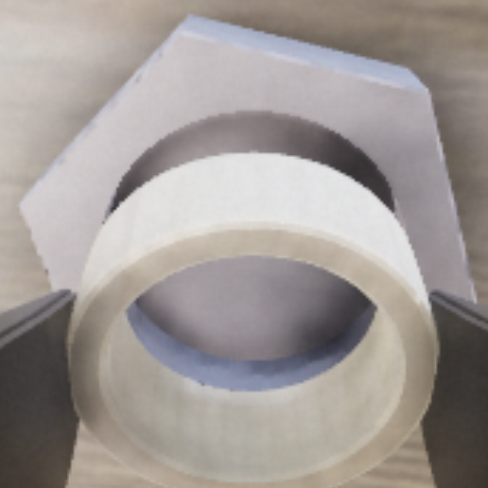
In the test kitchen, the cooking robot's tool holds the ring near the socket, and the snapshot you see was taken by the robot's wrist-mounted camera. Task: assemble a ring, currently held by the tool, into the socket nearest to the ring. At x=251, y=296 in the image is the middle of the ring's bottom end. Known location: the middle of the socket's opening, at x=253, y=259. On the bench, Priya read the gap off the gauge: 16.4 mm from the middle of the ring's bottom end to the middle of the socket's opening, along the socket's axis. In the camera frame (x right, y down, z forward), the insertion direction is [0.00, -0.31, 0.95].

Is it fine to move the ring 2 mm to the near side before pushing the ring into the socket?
Not yet. That move goes the wrong way. Tilt the ring's rear end 11° to the near side, pivoting on its leading end. Shift the ring 2 mm to the far side. Then slide it straight in.
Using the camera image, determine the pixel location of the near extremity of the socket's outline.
x=253, y=110
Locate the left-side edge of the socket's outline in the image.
x=99, y=259
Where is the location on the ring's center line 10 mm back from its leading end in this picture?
x=252, y=350
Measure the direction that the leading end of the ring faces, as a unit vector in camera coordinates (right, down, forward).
[-0.01, -0.49, 0.87]
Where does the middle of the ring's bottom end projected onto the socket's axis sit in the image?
x=253, y=312
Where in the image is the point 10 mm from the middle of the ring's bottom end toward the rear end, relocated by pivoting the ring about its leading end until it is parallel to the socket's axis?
x=251, y=336
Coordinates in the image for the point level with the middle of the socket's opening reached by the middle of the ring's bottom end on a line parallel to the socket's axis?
x=251, y=245
